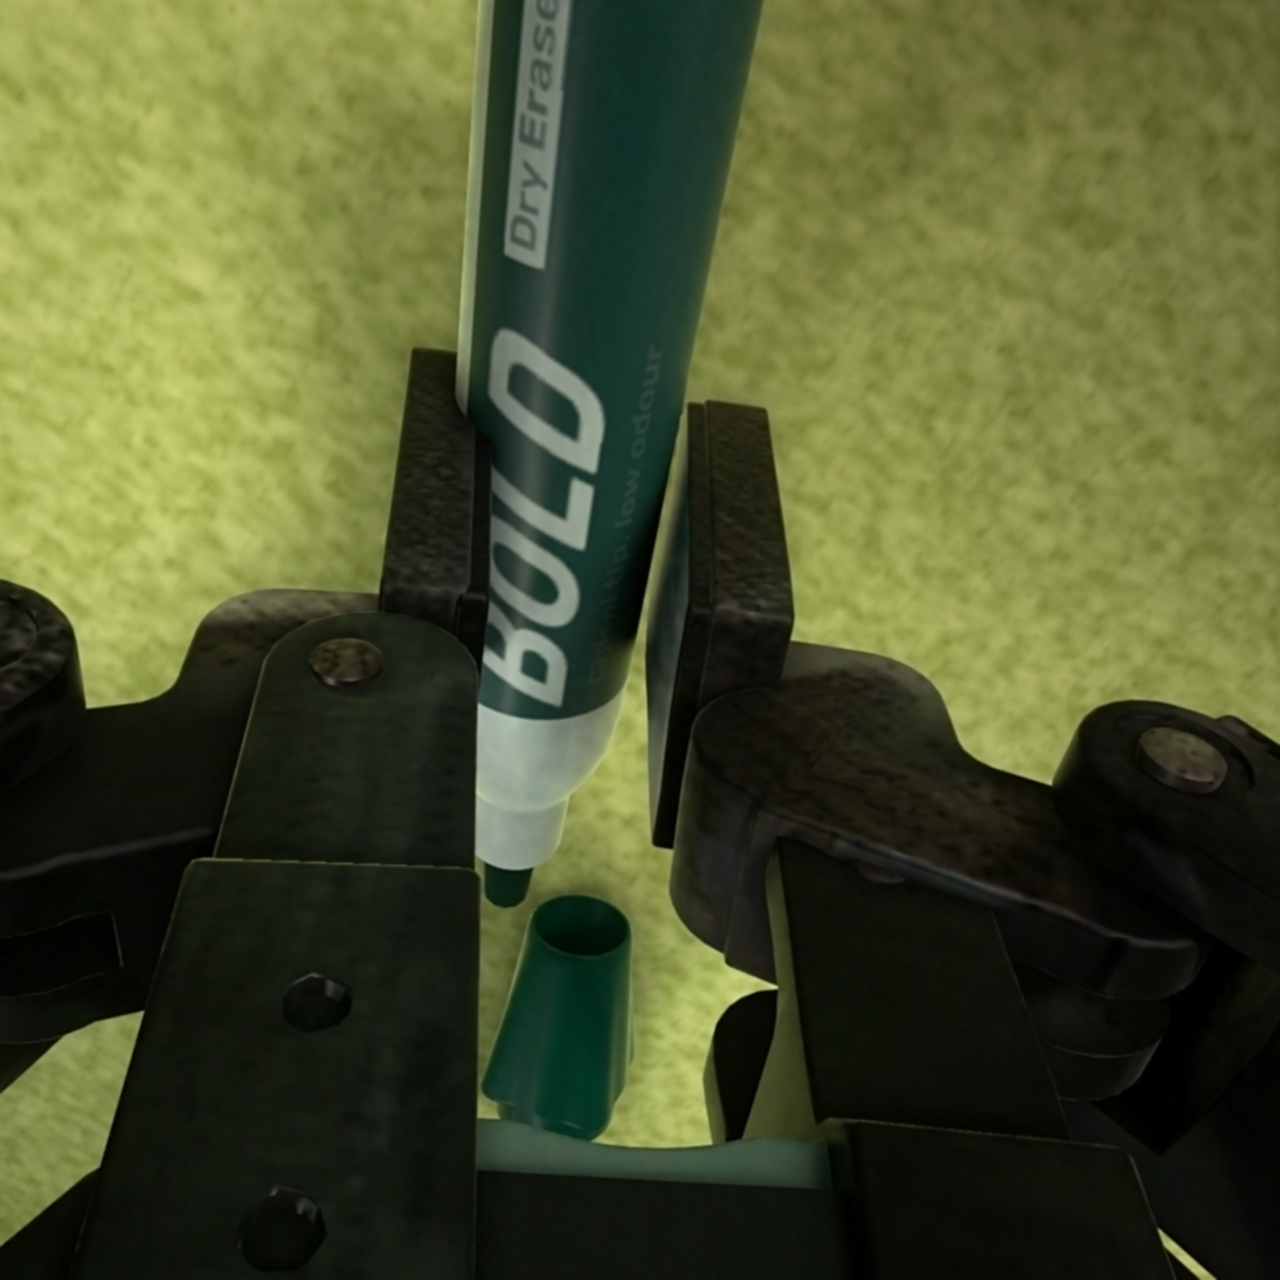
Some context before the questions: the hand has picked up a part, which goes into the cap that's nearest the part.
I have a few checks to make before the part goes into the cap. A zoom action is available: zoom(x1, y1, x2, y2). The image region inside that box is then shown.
zoom(170, 620, 660, 1110)
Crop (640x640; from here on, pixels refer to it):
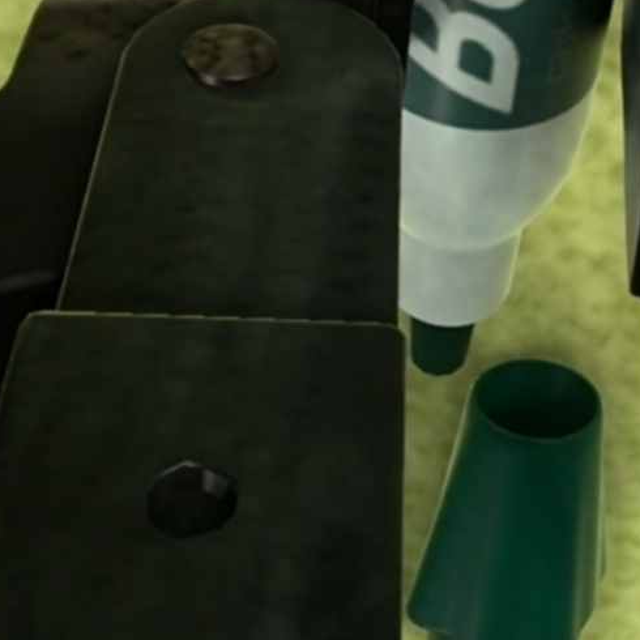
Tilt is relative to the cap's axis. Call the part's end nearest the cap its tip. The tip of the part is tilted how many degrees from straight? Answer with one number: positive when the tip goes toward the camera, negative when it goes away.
-16°
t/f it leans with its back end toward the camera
true
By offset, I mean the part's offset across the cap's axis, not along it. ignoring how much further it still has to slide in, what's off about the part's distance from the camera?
it's too close
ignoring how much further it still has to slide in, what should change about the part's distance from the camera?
make it farther
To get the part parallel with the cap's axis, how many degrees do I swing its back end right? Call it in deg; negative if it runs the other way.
-1
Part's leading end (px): [436, 367]
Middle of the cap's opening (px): [536, 398]
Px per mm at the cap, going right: 11.0
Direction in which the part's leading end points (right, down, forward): [-0.15, 0.74, 0.66]
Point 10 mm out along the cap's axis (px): [550, 307]
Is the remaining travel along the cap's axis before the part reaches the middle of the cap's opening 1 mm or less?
No
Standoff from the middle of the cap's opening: 8.0 mm
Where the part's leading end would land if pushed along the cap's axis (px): [427, 442]
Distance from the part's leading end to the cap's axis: 11.9 mm
